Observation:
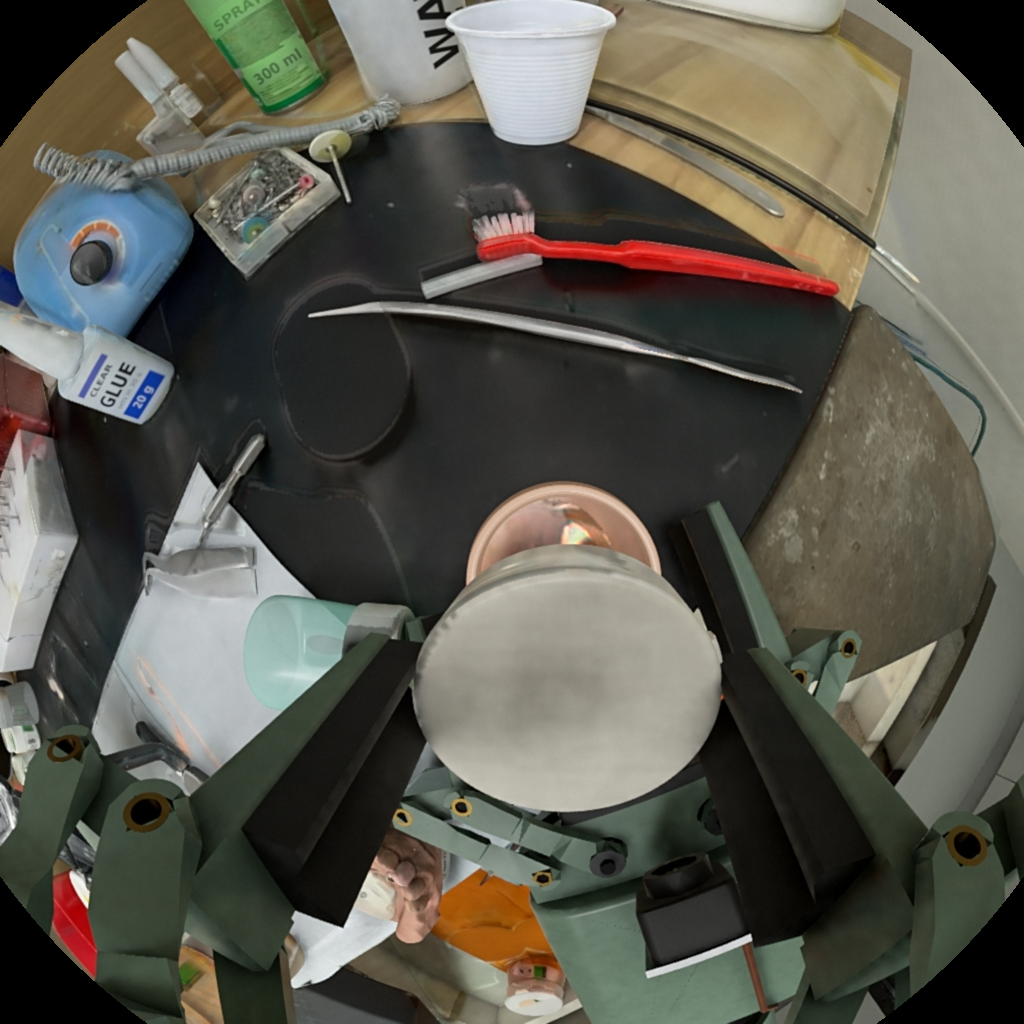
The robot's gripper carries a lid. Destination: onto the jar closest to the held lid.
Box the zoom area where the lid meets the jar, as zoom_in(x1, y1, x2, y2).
zoom_in(280, 280, 850, 850)
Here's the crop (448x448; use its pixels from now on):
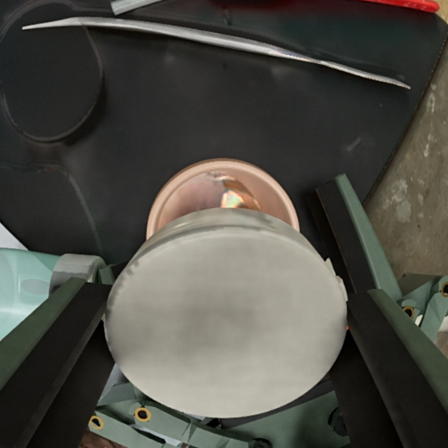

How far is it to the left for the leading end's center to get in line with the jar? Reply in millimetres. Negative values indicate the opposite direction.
1

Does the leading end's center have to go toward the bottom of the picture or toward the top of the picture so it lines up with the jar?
Up

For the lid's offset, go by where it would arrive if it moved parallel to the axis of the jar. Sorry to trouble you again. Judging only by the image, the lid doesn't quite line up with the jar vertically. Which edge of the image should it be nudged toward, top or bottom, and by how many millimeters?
Top, 17 mm

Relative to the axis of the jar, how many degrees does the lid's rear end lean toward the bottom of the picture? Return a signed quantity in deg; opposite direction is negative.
18.8

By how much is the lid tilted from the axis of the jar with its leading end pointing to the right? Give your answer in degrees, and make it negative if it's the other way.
0.9

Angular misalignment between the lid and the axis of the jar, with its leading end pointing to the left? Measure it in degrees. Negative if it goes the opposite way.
-0.9
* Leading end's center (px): (225, 304)
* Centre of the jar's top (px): (223, 238)
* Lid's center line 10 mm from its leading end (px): (225, 325)
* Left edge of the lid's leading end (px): (125, 300)
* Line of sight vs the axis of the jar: 3.7°
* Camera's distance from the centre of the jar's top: 10.8 cm
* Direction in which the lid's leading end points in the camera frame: [0.11, -0.22, 0.97]

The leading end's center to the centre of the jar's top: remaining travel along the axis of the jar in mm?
Unclear from nearly end-on: probably 9 to 21 mm. A side view would help.
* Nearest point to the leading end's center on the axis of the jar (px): (224, 241)
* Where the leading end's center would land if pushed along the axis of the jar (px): (224, 292)
